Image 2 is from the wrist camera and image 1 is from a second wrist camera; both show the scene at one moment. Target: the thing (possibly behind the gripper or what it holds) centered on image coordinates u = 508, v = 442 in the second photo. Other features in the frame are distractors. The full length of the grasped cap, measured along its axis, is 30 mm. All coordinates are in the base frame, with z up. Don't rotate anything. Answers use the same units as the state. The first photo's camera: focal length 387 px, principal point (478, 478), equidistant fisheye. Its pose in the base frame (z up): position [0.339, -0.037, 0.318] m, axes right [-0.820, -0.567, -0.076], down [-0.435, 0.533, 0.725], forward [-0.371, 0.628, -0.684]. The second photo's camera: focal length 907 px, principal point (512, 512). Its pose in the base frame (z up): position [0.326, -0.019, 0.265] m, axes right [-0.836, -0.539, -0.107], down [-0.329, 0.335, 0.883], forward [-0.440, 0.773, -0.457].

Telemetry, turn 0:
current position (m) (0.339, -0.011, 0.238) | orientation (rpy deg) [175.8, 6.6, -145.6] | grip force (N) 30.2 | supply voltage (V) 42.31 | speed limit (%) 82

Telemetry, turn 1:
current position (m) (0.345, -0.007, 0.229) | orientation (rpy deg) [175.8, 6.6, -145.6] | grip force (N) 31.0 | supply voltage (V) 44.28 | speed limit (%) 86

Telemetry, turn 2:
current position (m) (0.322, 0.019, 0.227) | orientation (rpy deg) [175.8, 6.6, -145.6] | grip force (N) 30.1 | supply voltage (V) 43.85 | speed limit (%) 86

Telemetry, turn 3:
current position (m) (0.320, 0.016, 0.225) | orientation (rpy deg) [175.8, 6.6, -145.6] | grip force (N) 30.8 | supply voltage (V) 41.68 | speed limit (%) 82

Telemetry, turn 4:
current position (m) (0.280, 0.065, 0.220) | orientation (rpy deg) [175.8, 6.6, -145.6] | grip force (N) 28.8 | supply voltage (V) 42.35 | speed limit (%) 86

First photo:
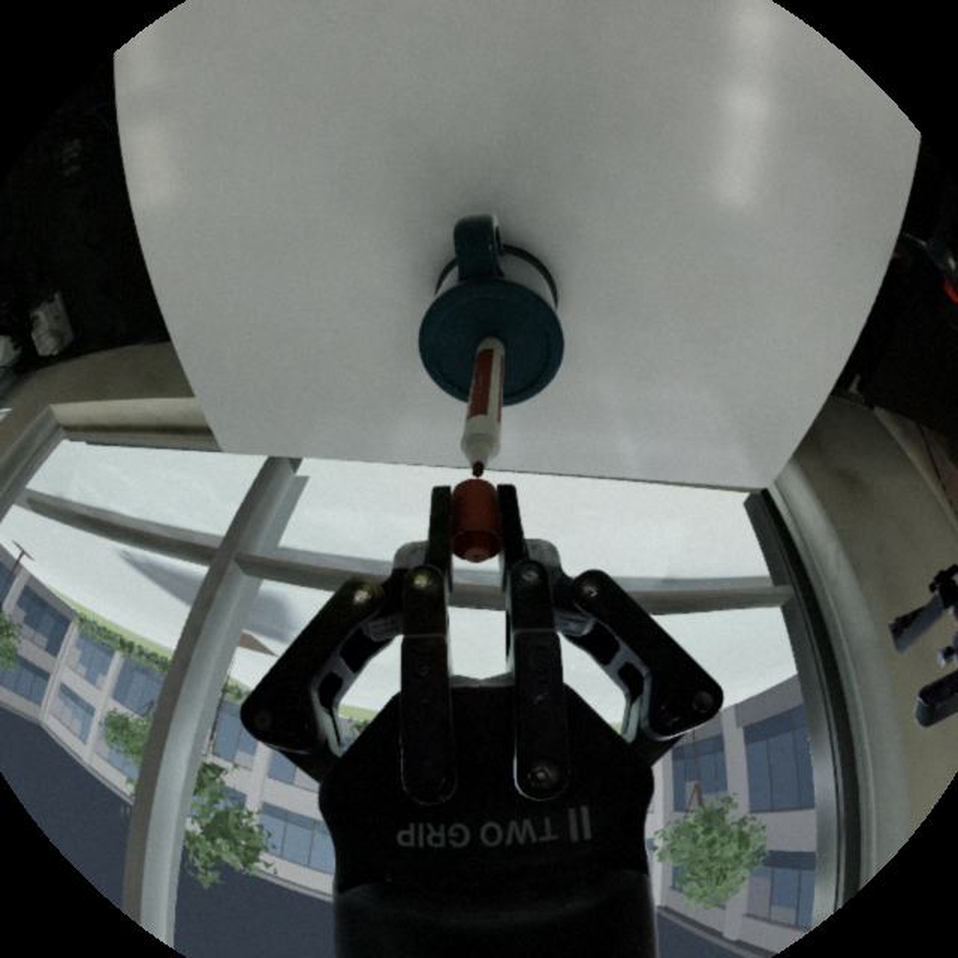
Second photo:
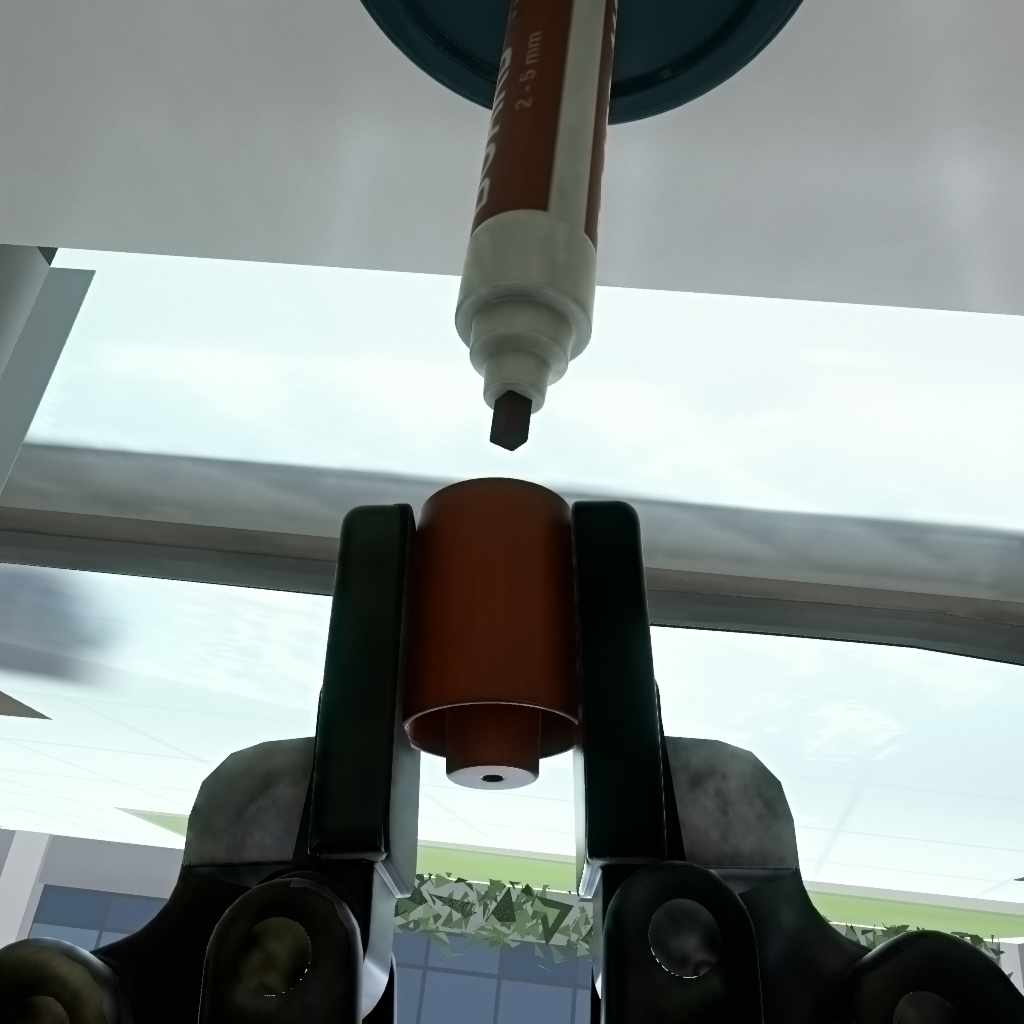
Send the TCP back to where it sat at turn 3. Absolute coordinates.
(0.320, 0.016, 0.225)
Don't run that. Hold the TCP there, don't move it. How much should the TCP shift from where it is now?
(0.000, 0.000, 0.000)
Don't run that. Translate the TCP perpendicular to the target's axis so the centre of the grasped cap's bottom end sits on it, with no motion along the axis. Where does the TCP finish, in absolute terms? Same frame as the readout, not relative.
(0.281, 0.064, 0.220)
